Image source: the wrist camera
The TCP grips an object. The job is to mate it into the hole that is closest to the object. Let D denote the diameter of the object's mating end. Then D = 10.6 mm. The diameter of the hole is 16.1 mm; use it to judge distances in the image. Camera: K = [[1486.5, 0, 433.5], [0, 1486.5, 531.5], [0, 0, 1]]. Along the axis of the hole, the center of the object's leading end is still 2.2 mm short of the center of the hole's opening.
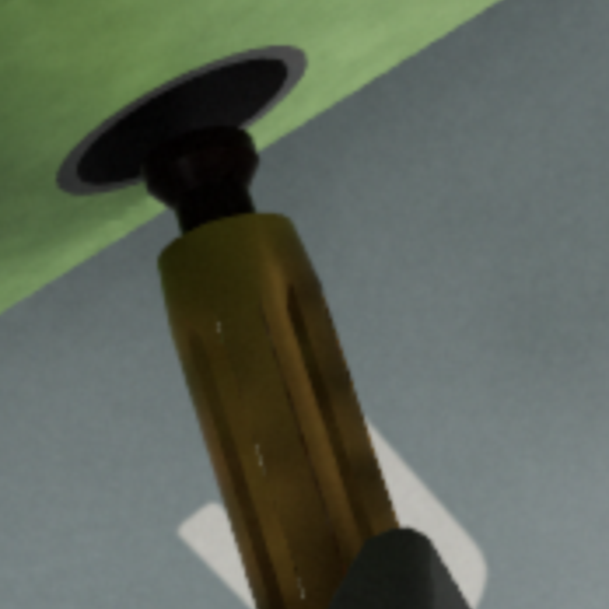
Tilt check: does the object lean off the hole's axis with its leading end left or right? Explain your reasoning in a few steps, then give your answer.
Leading end at (196, 152)
30 mm back along its center line: (328, 567)
If it were straight, that would be at (404, 540)
The difference has a component of 77.5 px left
At about 14.95 px/mm, that's 77.5 / 14.95 = 5.2 mm
Its back end leans asin(5.2 / 30) = 10° that way, so its leading end points right
Answer: right
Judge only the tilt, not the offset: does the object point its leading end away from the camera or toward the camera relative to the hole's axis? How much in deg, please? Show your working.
If it were straight, the object would be seen about 75° from end-on
It's seen about 65° from end-on
Its back end leans 75 - 65 = 10° toward the camera, so its leading end points away from the camera
Answer: away, 10°
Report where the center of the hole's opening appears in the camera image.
(183, 123)
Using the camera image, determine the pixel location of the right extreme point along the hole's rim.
(288, 68)
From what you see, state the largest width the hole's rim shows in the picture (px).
236 px
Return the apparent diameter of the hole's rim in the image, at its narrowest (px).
69 px
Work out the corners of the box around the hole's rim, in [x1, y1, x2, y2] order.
[76, 58, 288, 184]
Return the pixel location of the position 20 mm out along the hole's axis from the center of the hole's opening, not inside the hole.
(322, 382)
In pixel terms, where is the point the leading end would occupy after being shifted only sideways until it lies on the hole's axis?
(199, 152)
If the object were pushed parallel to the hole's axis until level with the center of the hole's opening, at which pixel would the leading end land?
(181, 123)
